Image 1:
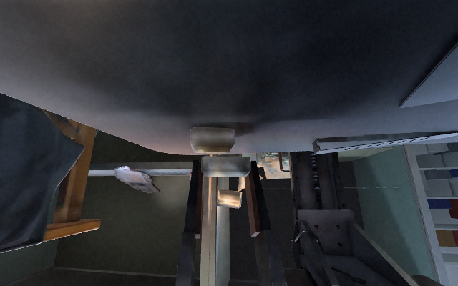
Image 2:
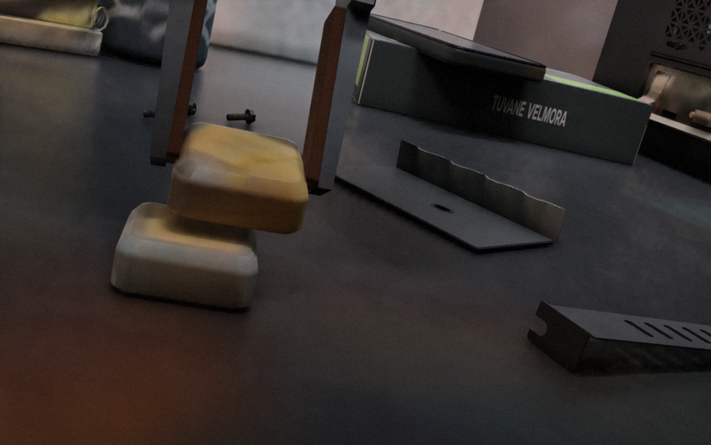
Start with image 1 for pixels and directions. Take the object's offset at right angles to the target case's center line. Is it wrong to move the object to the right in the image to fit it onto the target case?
Yes
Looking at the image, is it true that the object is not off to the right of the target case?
No
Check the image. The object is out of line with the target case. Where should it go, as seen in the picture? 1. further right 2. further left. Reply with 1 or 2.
2
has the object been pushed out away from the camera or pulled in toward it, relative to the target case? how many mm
pulled in toward the camera, 8.5 mm
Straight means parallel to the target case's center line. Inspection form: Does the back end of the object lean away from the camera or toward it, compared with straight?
The back end leans 9° away from the camera.
